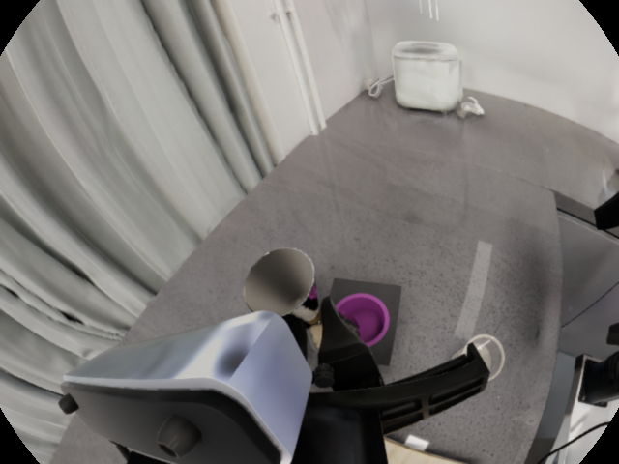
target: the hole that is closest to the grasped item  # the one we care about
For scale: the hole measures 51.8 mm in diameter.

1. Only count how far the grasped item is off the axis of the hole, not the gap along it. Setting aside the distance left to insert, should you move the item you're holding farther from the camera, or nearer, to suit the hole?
Farther
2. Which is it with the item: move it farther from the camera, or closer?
Move it farther from the camera, 15 mm.
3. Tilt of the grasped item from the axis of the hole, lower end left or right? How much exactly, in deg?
right, 7 deg
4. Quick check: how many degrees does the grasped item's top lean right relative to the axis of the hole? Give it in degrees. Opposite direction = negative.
-7
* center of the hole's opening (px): (359, 319)
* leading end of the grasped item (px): (334, 334)
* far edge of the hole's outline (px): (351, 298)
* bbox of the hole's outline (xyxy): [334, 297, 384, 344]
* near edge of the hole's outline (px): (367, 342)
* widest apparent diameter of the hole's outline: 51 px
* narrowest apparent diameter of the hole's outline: 46 px
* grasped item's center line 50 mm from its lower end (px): (316, 318)
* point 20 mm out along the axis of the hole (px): (358, 312)
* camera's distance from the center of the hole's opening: 25.6 cm
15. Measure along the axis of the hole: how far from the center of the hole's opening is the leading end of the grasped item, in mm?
Unclear at this size: probably 16 to 43 mm. A closer look would help.
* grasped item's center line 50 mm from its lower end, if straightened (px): (324, 315)
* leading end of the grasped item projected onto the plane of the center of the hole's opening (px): (338, 341)
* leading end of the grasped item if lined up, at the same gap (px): (358, 310)
